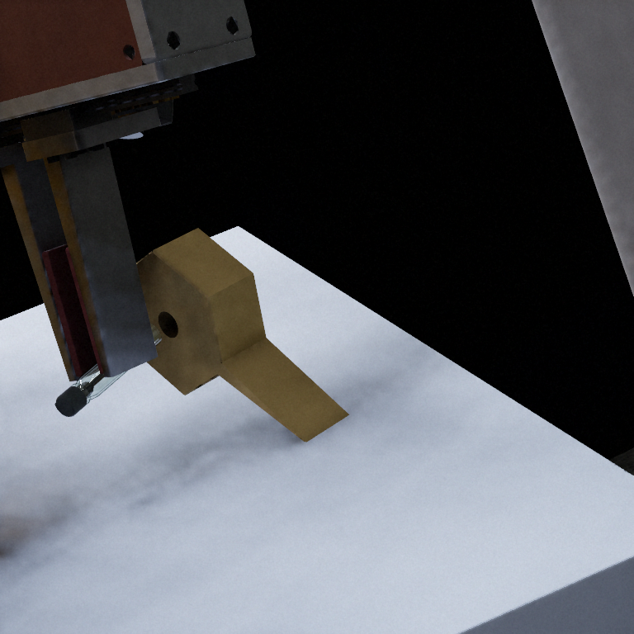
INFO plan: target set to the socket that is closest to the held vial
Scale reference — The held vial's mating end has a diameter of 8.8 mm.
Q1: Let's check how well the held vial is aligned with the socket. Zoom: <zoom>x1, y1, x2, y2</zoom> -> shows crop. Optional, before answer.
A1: <zoom>100, 280, 200, 380</zoom>
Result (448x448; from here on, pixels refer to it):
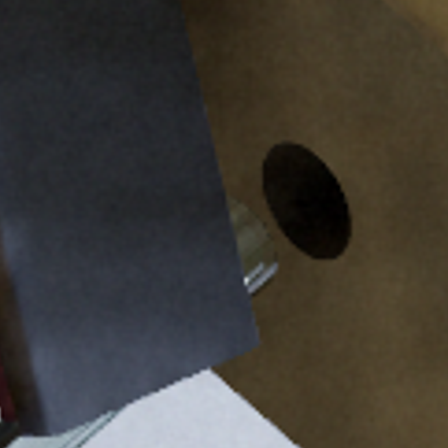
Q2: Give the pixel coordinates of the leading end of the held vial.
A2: (233, 236)
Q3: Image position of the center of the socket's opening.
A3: (306, 201)
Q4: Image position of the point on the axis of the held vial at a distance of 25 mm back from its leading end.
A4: (32, 409)
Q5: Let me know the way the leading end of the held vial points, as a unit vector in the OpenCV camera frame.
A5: [0.52, -0.50, 0.69]
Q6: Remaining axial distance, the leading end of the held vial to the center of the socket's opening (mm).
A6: 7.9 mm
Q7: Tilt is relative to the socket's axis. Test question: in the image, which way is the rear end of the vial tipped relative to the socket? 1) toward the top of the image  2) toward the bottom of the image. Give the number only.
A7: 2
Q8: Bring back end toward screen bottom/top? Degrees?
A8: Toward screen top, 10°
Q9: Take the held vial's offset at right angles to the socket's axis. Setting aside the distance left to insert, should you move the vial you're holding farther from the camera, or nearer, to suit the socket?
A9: Farther
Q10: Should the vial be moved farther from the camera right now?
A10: Yes
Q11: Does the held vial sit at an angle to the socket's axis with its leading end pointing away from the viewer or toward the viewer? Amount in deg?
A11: Away, 6°
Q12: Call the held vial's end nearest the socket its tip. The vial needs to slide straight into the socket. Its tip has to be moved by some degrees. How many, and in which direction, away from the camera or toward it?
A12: 6 degrees, toward the camera.
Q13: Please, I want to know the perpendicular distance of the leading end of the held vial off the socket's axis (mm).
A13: 0.8 mm
